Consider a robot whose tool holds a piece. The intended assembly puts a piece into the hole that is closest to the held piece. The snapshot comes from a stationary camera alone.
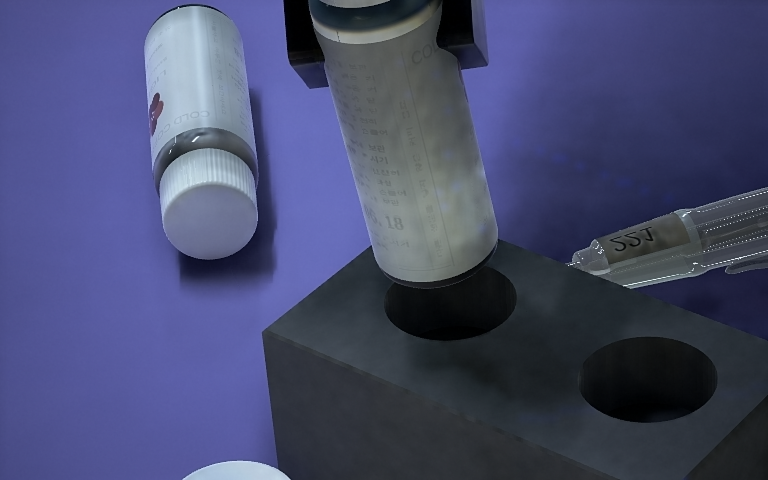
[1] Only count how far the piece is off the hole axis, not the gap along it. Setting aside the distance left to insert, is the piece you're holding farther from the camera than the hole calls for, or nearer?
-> Nearer

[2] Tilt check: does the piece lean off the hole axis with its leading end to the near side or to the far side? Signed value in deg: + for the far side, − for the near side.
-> 3

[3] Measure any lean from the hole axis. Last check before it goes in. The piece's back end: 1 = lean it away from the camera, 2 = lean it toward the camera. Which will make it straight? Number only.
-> 1

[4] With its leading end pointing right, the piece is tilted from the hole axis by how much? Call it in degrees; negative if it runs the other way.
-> 8

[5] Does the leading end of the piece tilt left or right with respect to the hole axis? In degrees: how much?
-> Right, 8 degrees

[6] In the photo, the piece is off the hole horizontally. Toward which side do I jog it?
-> The right side

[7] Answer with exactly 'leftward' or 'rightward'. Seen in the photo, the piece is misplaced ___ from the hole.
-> leftward
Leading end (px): (438, 252)
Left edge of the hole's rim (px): (383, 305)
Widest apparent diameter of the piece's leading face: 123 px
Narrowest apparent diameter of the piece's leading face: 75 px
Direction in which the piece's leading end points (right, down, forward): [0.20, 0.77, 0.61]
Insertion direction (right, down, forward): [0.07, 0.82, 0.57]
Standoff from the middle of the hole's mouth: 13.3 mm
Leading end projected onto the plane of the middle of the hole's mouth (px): (443, 308)
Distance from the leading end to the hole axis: 3.0 mm
